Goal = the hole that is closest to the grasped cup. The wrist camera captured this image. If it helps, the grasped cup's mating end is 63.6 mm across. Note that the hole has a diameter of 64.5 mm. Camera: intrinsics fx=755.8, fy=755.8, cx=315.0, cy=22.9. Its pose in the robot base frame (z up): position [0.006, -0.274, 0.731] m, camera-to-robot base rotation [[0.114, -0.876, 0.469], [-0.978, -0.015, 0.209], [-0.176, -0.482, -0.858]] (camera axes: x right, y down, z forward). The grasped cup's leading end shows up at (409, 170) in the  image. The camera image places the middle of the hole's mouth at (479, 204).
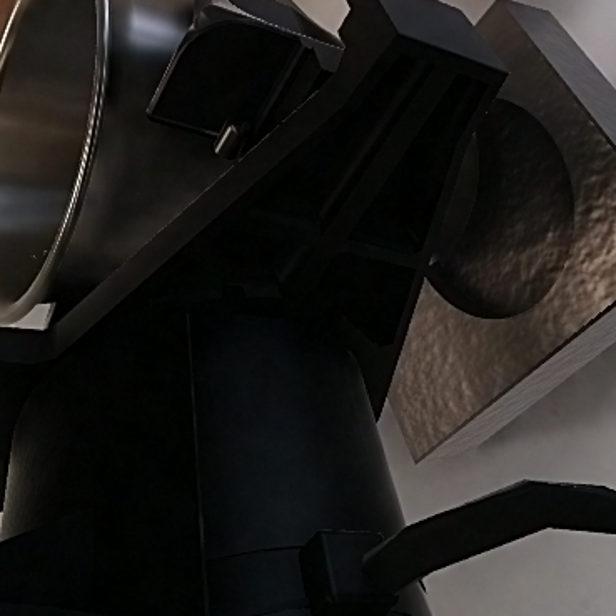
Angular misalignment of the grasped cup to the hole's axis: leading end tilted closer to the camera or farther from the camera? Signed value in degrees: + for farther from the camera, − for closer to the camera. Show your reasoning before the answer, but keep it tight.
Leading end at (409, 170)
50 mm back along its center line: (284, 153)
If it were straight, that would be at (285, 163)
The difference has a component of 1.9 px farther from the camera
At about 2.01 px/mm, that's 1.9 / 2.01 = 0.9 mm
Its tail end leans asin(0.9 / 50) = 1° that way, so its leading end points closer to the camera
=> -1
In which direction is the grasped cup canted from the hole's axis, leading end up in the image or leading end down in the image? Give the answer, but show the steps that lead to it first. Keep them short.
Leading end at (409, 170)
50 mm back along its center line: (284, 153)
If it were straight, that would be at (285, 163)
The difference has a component of 9.7 px up in the image
At about 3.52 px/mm, that's 9.7 / 3.52 = 2.8 mm
Its tail end leans asin(2.8 / 50) = 3° that way, so its leading end points down in the image
=> down
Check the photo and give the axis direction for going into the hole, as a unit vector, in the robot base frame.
[0.23, -0.65, -0.72]
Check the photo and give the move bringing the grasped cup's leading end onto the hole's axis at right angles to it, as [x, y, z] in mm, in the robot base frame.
[-13.5, -20.6, 14.1]
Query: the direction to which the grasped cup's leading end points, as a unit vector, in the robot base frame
[0.17, -0.66, -0.73]
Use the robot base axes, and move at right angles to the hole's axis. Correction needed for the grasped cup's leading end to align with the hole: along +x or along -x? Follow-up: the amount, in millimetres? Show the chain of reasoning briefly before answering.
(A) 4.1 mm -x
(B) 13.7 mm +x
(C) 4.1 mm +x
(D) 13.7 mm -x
Move down in the image ≈ 9.2 mm, along [-0.96, -0.02, -0.29]
Move farther from the camera ≈ -26.8 mm, along [0.18, 0.76, -0.63]
x: 9.2 × -0.96 + -26.8 × 0.18 = -13.7 mm
=> D
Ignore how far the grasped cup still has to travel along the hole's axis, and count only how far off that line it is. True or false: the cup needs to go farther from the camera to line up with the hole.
False
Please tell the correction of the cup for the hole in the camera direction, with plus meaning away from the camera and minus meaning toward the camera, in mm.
-26.8 mm
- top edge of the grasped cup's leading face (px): (414, 78)
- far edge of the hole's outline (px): (404, 199)
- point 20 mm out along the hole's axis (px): (433, 202)
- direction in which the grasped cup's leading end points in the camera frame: [0.80, 0.21, 0.57]
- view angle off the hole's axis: 40°
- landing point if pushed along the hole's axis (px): (416, 171)
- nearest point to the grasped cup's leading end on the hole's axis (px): (472, 203)
